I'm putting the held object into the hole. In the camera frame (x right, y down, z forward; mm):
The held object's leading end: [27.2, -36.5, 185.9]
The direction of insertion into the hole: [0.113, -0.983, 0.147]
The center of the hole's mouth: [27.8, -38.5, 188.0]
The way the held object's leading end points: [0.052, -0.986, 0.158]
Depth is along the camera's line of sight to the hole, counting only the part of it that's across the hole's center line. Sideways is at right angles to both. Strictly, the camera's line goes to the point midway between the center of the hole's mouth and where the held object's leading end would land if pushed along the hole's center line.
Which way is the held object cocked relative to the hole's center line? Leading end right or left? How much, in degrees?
4° left
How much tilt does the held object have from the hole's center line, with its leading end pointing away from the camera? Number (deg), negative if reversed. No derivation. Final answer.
0
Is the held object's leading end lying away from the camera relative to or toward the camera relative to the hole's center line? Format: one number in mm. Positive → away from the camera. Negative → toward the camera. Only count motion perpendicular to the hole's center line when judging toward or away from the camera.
-1.8
